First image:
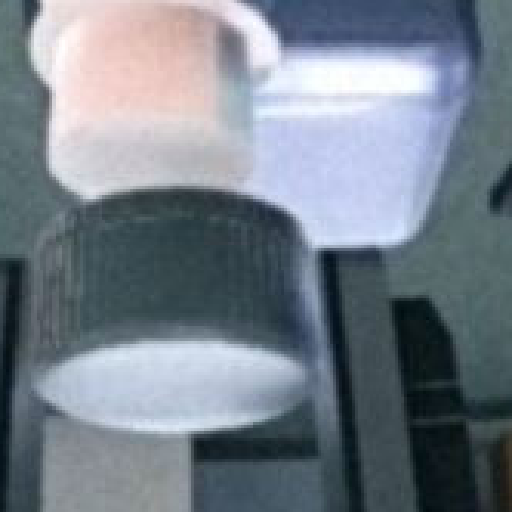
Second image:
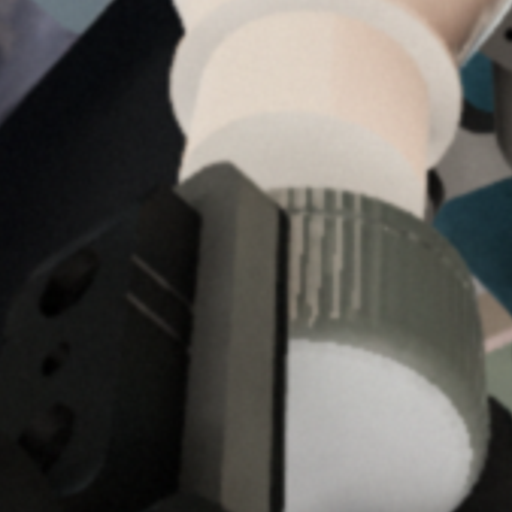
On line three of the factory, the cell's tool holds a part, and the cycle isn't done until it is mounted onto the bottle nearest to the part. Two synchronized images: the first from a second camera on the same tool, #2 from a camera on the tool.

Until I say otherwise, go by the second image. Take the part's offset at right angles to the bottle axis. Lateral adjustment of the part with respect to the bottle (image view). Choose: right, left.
Left
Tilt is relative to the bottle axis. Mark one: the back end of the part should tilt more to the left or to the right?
left
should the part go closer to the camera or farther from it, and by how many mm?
closer to the camera, 2 mm
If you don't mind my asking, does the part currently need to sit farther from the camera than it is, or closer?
closer
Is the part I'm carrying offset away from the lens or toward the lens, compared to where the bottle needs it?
It's offset away from the lens.
